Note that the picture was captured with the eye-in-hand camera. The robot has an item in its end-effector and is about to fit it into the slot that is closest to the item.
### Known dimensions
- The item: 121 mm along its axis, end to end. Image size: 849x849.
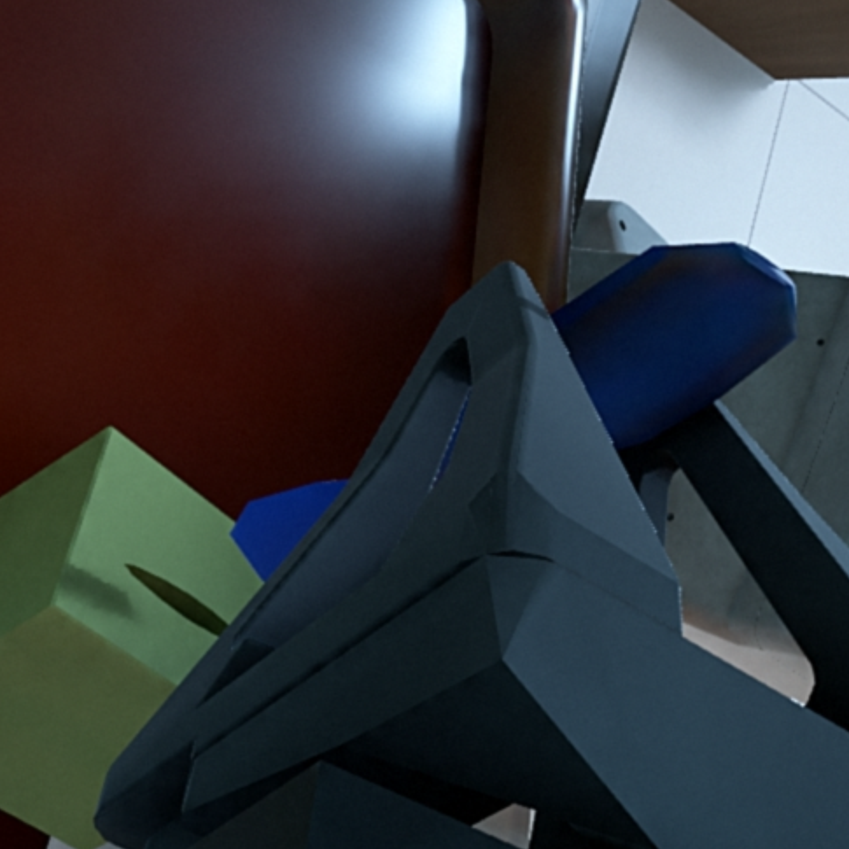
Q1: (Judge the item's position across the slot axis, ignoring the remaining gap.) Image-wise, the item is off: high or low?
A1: Low
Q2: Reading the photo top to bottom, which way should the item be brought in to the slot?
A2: Toward the top
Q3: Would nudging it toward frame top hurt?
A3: No
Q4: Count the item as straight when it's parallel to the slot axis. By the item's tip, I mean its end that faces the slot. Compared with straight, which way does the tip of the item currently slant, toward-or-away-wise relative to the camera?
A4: Away from the camera
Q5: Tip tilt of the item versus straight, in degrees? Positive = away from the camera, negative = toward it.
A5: +21°
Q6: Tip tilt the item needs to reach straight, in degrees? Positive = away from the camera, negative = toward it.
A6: -21°
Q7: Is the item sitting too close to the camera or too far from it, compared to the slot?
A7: Too close
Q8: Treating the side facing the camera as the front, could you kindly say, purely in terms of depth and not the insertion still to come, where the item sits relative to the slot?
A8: In front of it
